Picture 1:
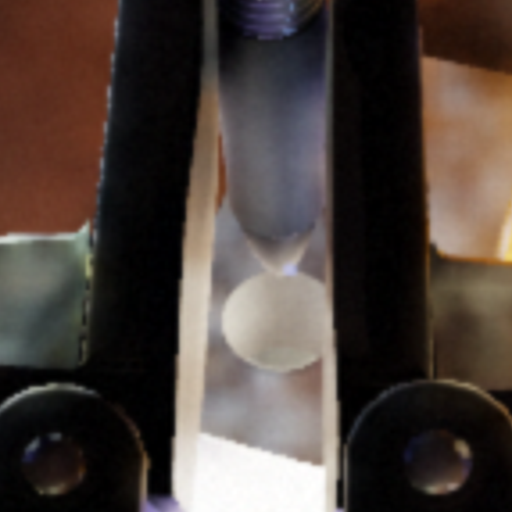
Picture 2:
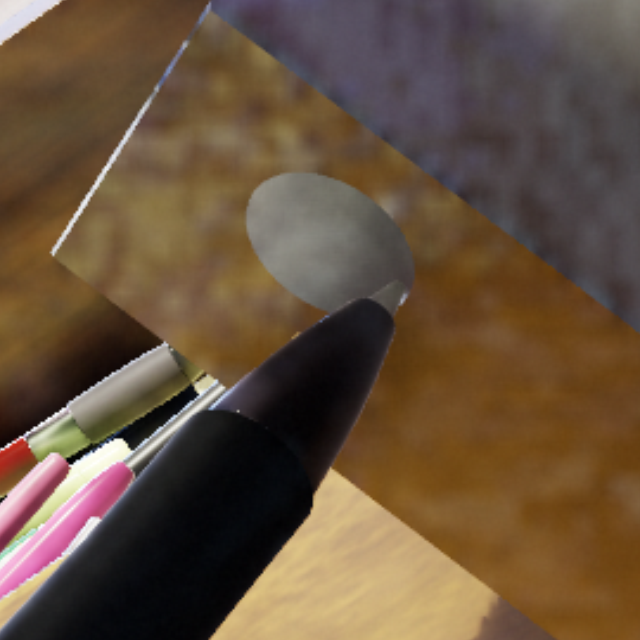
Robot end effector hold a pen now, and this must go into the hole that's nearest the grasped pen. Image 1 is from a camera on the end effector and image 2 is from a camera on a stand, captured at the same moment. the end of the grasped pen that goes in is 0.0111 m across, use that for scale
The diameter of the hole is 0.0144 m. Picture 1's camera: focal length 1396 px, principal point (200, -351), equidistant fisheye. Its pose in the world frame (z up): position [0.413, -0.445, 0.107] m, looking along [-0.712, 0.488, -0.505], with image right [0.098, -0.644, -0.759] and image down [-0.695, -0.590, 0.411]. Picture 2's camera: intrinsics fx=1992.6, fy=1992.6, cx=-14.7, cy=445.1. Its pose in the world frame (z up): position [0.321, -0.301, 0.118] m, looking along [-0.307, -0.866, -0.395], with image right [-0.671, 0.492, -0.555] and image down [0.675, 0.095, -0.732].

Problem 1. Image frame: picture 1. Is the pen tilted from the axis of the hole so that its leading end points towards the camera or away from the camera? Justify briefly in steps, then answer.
If it were straight, the pen would be seen about 29° from end-on
It's seen about 24° from end-on
Its back end leans 29 - 24 = 5° towards the camera, so its leading end points away from the camera
So: Away
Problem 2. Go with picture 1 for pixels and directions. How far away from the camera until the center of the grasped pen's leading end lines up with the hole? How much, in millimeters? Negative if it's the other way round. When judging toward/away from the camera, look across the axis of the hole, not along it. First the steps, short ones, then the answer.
Picture 1: leading end at (280, 273), hole at (281, 319)
Picture 2: leading end at (400, 284), hole at (328, 246)
Let g be the gap along the axis, d the offset away from picture 1's camera, and s the offset to the right in picture 1
s ≈ 0.0 mm
In picture 1 it looks 5.9 mm out along the axis: 0.46 g + 0.89 d = 5.9
In picture 2 it looks -0.7 mm out along the axis: 0.76 g - 0.18 d + 0.62 s = -0.7
Solving: g = 0.6 mm, d = 6.3 mm
So: -6.3
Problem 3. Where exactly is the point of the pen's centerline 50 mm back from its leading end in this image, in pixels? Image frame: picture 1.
(271, 60)
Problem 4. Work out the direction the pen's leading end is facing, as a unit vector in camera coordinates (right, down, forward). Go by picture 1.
[0.06, 0.77, 0.64]
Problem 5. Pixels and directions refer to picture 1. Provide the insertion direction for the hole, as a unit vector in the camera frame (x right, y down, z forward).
[0.06, 0.82, 0.58]
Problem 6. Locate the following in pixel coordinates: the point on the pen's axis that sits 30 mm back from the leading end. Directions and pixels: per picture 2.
(183, 545)
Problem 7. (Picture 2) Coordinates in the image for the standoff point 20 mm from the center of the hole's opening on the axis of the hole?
(205, 419)
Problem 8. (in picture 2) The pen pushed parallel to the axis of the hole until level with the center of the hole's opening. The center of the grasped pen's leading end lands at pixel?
(403, 280)
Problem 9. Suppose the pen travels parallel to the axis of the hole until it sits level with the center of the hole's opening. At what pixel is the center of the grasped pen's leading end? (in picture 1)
(280, 275)
